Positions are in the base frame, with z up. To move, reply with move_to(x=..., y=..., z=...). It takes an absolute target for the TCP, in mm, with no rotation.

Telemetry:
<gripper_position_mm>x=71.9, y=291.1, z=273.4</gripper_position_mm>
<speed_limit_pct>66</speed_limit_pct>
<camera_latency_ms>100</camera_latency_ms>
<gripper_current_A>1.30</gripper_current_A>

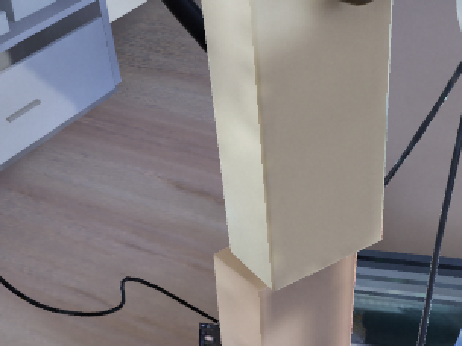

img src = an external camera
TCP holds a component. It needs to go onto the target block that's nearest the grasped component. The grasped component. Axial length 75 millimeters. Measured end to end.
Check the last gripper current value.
1.30 A

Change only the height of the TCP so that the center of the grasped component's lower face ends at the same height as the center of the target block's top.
move_to(x=71.9, y=291.1, z=271.3)
